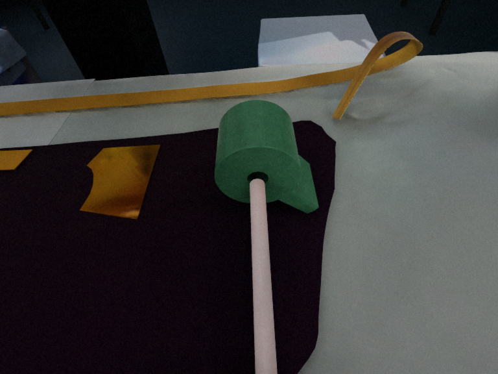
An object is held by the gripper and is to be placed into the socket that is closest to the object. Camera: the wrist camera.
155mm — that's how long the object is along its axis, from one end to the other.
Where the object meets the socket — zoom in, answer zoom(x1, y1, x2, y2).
zoom(200, 140, 300, 240)
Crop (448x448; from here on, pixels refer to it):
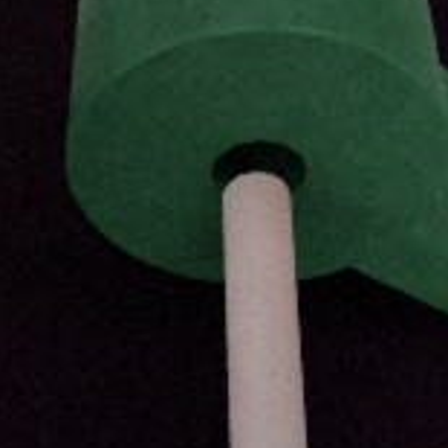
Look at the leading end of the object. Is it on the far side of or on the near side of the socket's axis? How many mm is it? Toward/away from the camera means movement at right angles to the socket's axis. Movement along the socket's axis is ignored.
0 mm
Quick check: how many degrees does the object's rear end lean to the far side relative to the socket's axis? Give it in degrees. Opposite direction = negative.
7
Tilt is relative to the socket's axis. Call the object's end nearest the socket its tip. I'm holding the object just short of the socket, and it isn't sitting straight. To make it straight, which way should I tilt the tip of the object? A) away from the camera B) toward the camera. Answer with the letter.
A
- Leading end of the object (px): x=256, y=187
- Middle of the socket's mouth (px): x=259, y=173
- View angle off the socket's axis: 49 degrees
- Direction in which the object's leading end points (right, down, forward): [-0.02, -0.84, 0.54]
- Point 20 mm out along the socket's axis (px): x=265, y=300
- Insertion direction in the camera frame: [-0.01, -0.78, 0.63]
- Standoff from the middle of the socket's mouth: 2 mm
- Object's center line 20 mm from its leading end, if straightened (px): x=261, y=318
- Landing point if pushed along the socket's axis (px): x=255, y=174
